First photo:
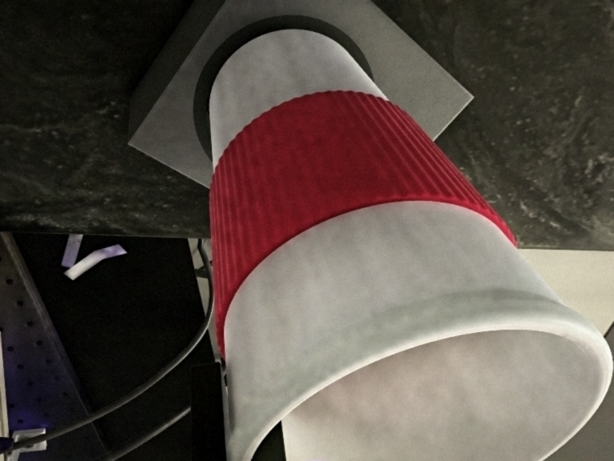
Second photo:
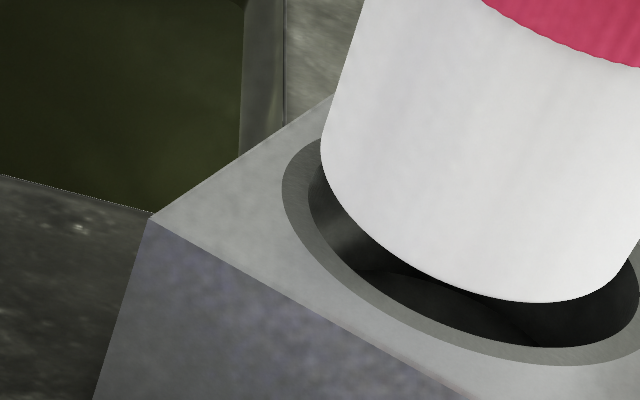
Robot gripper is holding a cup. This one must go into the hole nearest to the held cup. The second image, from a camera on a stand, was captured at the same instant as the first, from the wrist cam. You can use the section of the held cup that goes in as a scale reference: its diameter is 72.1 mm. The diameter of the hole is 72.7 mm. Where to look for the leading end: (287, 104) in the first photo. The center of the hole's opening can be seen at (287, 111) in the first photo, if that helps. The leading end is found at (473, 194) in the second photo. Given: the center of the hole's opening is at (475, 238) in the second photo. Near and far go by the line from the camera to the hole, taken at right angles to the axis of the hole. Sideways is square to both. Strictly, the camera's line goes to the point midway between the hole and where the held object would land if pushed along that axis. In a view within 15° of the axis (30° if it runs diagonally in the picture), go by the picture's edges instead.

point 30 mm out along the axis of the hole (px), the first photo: (301, 140)
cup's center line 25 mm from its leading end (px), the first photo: (299, 135)
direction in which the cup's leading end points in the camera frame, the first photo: [-0.22, -0.65, 0.72]
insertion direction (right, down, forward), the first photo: [-0.23, -0.57, 0.79]
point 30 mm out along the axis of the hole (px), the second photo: (524, 117)
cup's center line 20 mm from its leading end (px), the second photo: (507, 119)
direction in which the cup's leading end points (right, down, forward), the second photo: [-0.31, 0.76, 0.57]
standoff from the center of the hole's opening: 7 mm
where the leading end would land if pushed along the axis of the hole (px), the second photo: (462, 221)
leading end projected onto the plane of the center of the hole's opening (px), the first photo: (284, 98)
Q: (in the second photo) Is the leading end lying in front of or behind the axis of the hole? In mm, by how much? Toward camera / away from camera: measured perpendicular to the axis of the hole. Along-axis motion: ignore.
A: 5 mm behind
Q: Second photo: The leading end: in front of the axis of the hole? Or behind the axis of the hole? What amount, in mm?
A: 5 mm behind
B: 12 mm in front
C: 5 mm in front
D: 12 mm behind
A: A
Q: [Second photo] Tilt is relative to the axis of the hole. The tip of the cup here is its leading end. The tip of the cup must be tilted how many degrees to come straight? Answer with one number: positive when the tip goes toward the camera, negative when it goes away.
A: +5°
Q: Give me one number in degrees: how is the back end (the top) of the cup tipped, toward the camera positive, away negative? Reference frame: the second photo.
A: +5°
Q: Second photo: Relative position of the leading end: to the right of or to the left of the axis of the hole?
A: left
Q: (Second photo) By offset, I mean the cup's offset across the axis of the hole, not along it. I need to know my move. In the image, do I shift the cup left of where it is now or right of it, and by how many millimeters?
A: Right of it, 4 mm
